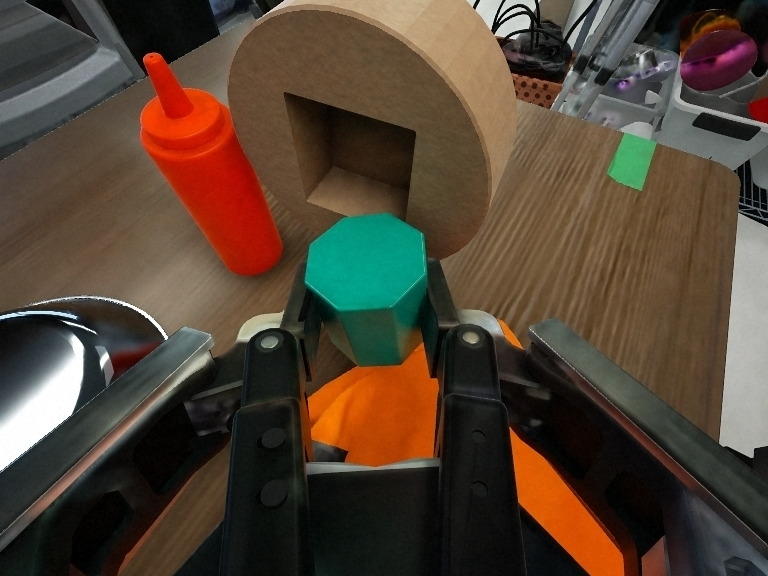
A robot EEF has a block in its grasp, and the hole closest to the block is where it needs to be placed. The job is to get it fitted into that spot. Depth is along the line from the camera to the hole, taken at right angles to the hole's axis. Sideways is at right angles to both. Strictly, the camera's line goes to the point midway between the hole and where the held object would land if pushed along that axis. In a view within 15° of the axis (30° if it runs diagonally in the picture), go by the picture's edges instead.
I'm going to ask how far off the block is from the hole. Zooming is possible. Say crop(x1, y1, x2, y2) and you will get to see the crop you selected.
crop(190, 10, 590, 410)
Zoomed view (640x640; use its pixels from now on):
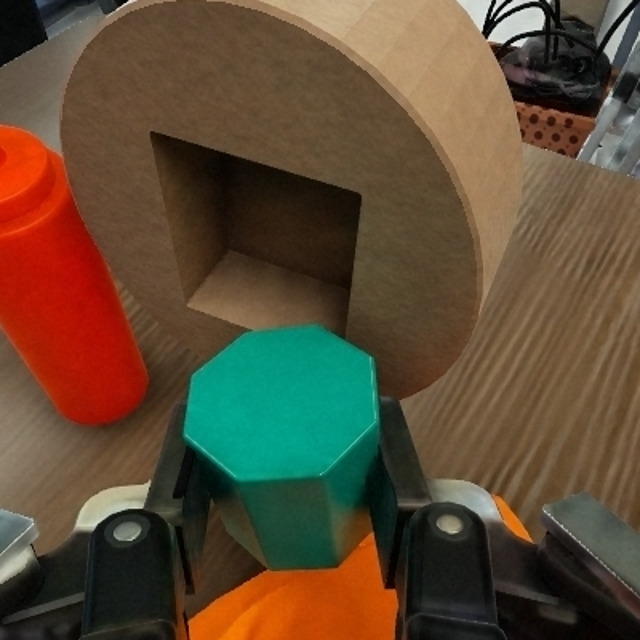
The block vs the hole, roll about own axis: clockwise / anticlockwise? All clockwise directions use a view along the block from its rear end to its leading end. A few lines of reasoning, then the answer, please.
Across its leading end, its midline runs from (255, 392) to (331, 385)
Matched to the hole, that would run from (254, 388) to (331, 388)
So it's rolled about 8° anticlockwise
Answer: Anticlockwise
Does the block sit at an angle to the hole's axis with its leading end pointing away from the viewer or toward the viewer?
Away
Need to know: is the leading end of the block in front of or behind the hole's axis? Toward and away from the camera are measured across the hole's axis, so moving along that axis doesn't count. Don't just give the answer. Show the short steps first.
Leading end at (293, 388), hole at (257, 260)
Gap along the axis ≈ 8.0 mm
Pushed straight in, it lands at (306, 365)
Its miss has a component of 58.6 px away from the viewer
Scale that way ≈ 2.79 px/mm
Offset = 58.6 / 2.79 = 21.0 mm
Answer: Behind
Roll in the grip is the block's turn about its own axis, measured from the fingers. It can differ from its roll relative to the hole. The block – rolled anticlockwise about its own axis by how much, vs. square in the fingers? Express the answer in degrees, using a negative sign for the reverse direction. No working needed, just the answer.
7
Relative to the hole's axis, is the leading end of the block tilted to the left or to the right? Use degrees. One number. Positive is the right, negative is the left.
-22
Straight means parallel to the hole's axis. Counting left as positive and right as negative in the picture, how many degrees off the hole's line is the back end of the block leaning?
-22°
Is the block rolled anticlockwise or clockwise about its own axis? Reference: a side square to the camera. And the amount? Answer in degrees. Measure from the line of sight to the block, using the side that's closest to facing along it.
Anticlockwise, 6 degrees
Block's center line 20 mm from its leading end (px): (295, 457)
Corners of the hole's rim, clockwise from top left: (148, 129), (362, 193), (342, 362), (185, 306)
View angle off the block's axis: 49 degrees
